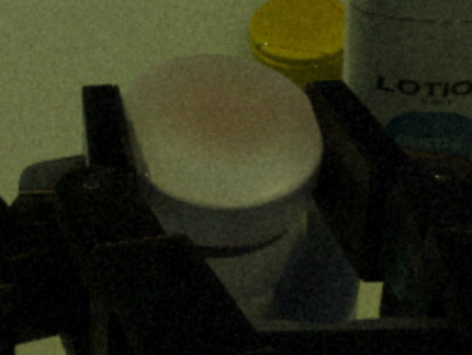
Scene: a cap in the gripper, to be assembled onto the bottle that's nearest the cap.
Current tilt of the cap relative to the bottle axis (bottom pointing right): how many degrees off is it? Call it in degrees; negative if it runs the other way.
-9
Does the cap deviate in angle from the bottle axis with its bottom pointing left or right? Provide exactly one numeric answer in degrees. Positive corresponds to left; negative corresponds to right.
9
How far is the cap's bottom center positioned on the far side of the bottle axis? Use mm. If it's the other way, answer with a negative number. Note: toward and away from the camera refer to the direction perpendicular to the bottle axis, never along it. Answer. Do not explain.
0.1
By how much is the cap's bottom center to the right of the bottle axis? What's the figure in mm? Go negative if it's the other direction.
-0.4
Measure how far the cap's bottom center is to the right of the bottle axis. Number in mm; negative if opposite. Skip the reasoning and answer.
-0.4
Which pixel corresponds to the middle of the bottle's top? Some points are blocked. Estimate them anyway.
(217, 186)
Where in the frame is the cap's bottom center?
(212, 164)
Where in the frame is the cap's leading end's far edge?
(204, 92)
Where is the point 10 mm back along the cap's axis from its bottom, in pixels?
(217, 130)
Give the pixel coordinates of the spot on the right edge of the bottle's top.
(305, 178)
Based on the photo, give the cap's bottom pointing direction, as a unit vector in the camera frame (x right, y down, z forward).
[0.04, 0.74, 0.68]
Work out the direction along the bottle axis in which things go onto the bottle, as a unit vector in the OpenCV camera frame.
[0.20, 0.74, 0.64]
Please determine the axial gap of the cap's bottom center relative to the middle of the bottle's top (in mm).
6.8 mm
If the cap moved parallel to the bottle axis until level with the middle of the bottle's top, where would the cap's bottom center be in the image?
(215, 186)
